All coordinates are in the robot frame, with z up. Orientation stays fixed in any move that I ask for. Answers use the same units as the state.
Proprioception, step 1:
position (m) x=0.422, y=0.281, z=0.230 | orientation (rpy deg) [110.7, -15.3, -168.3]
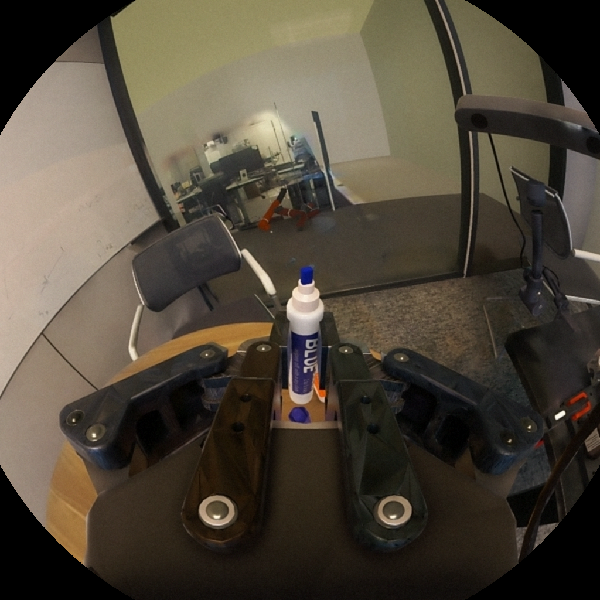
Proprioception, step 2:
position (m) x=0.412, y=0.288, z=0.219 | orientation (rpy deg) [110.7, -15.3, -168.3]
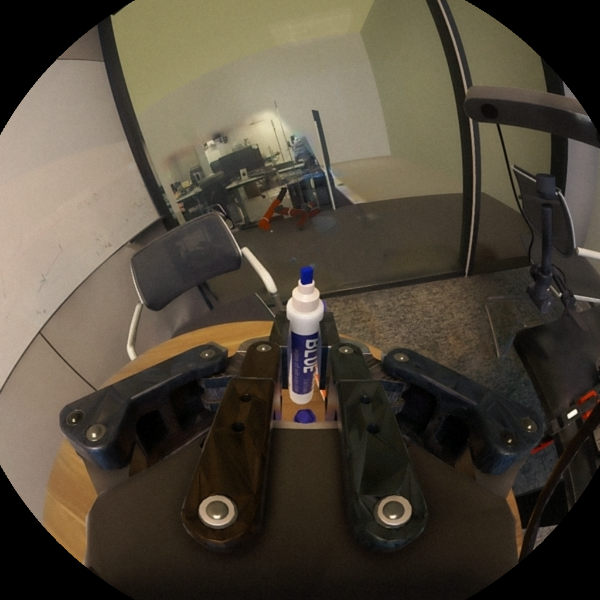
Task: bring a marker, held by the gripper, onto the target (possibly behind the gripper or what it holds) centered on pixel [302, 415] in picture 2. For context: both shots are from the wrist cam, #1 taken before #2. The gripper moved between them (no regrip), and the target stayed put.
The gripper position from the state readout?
x=0.412, y=0.288, z=0.219

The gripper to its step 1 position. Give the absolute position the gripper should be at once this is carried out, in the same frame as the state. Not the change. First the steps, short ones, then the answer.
Now at x=0.412, y=0.288, z=0.219
Move by x=0.010, y=-0.007, z=0.011
x: 0.412 + 0.010 = 0.422
y: 0.288 - 0.007 = 0.281
z: 0.219 + 0.011 = 0.230
=> x=0.422, y=0.281, z=0.230

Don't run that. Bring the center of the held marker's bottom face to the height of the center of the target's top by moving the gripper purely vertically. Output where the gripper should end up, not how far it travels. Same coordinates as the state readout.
x=0.412, y=0.288, z=0.189

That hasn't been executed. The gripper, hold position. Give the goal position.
x=0.412, y=0.288, z=0.219
